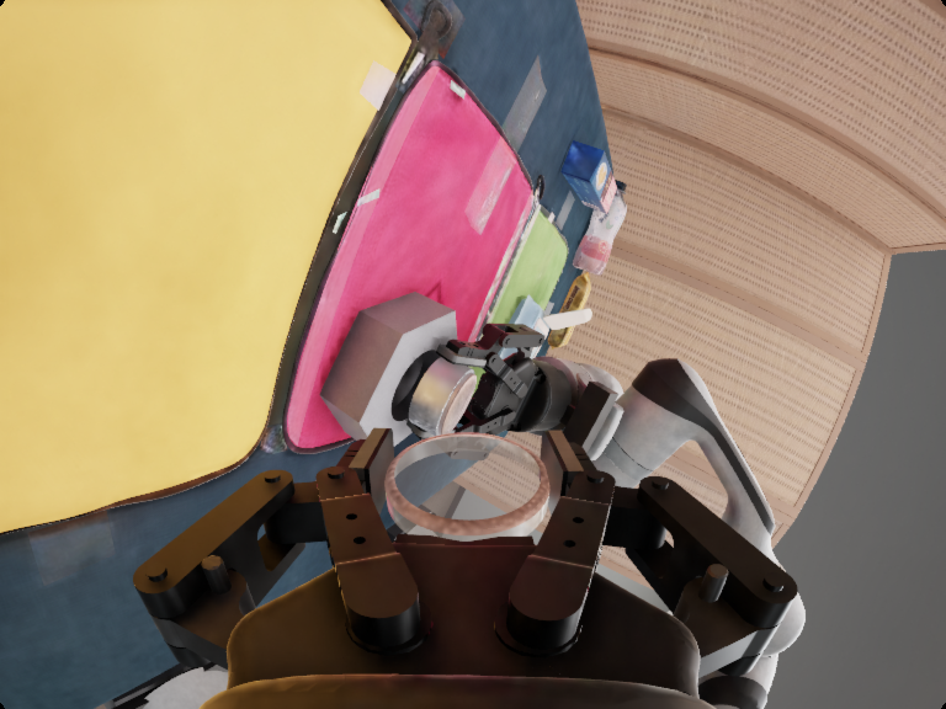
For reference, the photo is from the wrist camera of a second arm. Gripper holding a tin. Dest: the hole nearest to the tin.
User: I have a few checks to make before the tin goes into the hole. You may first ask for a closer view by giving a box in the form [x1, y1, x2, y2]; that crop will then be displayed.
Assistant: [360, 320, 520, 480]
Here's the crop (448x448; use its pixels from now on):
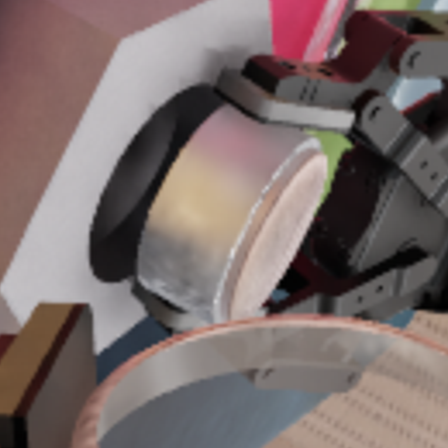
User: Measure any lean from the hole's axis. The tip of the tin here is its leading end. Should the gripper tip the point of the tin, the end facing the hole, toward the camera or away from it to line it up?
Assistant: Away from it
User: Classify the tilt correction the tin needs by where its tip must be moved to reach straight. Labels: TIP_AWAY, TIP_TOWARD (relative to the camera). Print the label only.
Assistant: TIP_AWAY
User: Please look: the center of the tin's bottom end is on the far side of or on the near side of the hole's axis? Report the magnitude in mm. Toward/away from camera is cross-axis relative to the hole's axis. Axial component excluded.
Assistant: Hard to tell from this view: somewhere between 3.0 mm to the near side and 8.0 mm to the far side. A closer look or another angle would help.
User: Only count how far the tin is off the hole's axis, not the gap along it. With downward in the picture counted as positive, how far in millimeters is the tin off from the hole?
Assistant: -2.6 mm
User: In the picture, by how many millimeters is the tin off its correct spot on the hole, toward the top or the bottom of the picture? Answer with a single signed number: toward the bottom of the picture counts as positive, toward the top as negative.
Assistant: -2.6 mm
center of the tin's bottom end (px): (193, 194)
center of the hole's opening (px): (160, 185)
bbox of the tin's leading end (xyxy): [135, 99, 247, 286]
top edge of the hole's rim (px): (217, 88)
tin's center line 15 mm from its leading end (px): (240, 218)
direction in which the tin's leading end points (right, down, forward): [-0.87, -0.43, 0.24]
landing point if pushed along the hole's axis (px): (165, 177)
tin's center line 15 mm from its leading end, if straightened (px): (238, 220)
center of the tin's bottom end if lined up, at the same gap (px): (188, 201)
